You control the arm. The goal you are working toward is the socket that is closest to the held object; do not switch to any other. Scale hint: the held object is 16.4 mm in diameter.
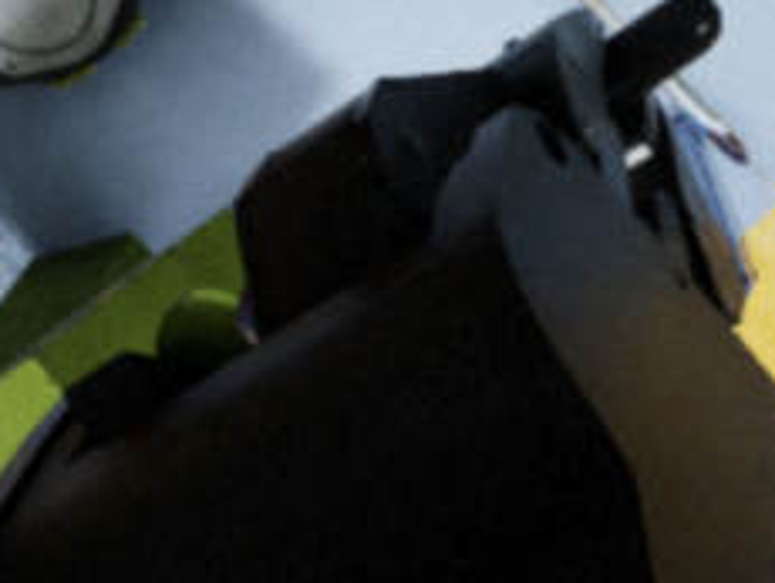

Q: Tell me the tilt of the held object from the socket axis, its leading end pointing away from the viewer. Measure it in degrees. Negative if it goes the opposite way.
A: -22
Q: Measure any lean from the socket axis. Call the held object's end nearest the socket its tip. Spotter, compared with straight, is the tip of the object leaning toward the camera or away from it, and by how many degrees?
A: Toward the camera, 22°
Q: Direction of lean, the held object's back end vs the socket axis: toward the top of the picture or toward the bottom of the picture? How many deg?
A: up, 3°
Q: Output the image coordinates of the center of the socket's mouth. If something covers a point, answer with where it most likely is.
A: x=211, y=345
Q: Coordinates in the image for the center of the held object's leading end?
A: x=249, y=324
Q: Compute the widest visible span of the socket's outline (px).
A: 117 px
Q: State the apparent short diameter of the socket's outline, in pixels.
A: 107 px
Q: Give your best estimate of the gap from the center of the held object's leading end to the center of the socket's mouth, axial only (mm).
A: 12 mm
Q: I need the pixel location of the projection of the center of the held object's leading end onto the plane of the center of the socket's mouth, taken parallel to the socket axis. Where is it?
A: x=211, y=347
